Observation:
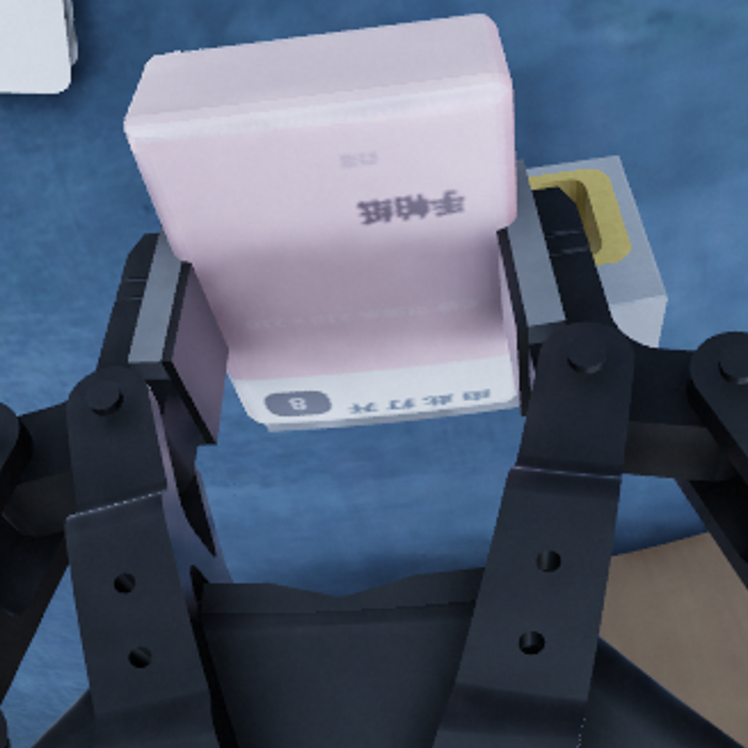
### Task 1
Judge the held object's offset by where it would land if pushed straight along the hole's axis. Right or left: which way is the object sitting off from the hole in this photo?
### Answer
left
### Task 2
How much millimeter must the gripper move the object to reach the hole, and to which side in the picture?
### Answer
23.9 mm to the right
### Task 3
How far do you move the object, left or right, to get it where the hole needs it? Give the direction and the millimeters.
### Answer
23.9 mm right
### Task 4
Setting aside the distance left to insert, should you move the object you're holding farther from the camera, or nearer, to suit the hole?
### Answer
Farther
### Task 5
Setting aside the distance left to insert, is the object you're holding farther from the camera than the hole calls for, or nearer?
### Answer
Nearer
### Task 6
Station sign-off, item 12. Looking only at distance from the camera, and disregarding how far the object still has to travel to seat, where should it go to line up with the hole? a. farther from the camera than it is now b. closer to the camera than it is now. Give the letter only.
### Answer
a
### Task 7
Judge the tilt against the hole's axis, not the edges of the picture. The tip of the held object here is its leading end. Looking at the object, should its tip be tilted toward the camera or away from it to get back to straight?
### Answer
away
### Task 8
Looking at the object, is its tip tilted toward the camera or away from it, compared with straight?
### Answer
toward
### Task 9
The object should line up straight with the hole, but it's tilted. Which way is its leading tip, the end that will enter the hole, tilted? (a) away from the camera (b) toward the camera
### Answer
b
